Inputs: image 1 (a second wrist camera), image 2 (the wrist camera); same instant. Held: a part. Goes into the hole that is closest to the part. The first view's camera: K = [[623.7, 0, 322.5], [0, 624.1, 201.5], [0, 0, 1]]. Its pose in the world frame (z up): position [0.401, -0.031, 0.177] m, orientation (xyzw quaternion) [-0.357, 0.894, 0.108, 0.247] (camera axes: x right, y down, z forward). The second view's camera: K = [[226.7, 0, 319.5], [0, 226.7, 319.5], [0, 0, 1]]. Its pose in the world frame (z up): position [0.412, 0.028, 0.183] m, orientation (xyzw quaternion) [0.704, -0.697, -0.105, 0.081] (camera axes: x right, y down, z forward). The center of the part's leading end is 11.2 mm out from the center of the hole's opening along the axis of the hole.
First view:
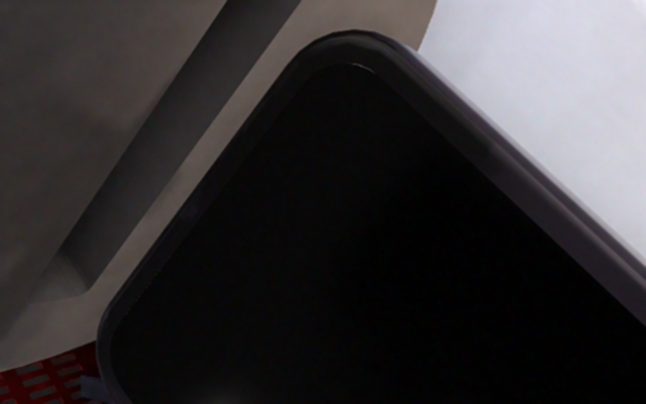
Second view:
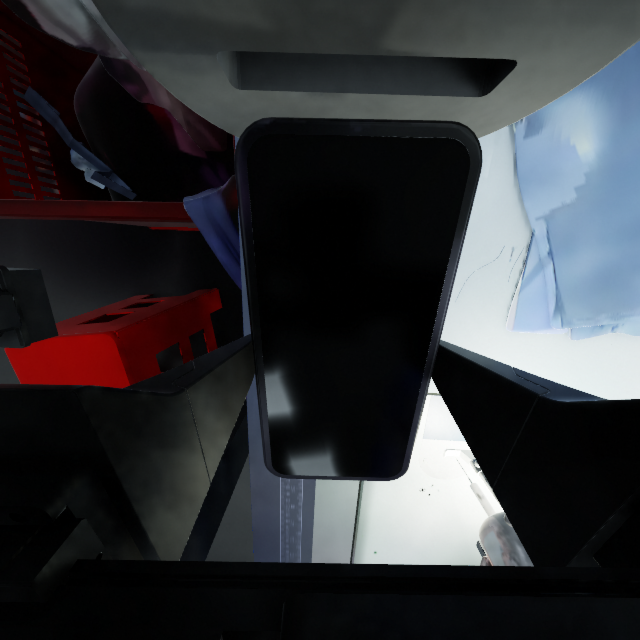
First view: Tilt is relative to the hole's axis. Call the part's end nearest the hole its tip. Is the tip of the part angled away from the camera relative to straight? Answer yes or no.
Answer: no
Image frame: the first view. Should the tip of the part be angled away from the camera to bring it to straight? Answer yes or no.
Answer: yes
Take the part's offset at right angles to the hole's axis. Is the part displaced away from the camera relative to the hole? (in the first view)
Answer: Yes
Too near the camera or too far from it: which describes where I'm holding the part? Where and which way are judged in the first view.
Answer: Too far from it.
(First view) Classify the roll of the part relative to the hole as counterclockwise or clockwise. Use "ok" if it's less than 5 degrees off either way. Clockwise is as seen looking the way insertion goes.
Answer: ok
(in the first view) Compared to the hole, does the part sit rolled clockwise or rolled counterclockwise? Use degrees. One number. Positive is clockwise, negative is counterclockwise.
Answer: +0.6
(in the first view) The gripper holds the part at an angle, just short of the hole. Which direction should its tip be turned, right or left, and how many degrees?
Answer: Right, 4.1 degrees
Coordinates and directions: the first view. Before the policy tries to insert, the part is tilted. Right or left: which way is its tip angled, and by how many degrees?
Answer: Left, 4.1 degrees
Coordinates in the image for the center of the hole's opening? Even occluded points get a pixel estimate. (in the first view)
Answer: (163, 146)
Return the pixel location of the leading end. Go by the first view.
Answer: (205, 191)
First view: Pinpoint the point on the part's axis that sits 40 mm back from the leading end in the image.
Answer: (366, 374)
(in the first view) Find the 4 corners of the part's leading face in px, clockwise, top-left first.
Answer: (306, 28), (338, 40), (131, 310), (87, 324)
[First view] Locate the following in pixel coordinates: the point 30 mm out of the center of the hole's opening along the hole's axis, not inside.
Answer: (261, 277)
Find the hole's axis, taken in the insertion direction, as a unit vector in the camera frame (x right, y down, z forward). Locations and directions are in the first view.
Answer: [-0.60, -0.72, 0.35]
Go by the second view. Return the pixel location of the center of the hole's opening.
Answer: (362, 76)
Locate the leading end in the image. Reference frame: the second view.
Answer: (358, 124)
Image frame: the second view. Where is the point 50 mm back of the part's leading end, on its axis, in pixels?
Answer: (348, 279)
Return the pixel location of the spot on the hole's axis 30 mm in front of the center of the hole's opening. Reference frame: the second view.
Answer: (354, 188)
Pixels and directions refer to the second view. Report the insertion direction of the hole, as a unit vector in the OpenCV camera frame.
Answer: [0.04, -0.96, -0.26]
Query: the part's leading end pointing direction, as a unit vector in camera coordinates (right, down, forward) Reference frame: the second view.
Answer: [0.02, -0.93, -0.37]
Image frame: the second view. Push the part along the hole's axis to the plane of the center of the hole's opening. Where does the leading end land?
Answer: (361, 80)
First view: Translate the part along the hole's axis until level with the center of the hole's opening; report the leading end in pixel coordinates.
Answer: (170, 146)
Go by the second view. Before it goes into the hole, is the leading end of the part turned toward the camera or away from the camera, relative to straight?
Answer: toward
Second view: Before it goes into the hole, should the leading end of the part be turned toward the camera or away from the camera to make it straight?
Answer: away
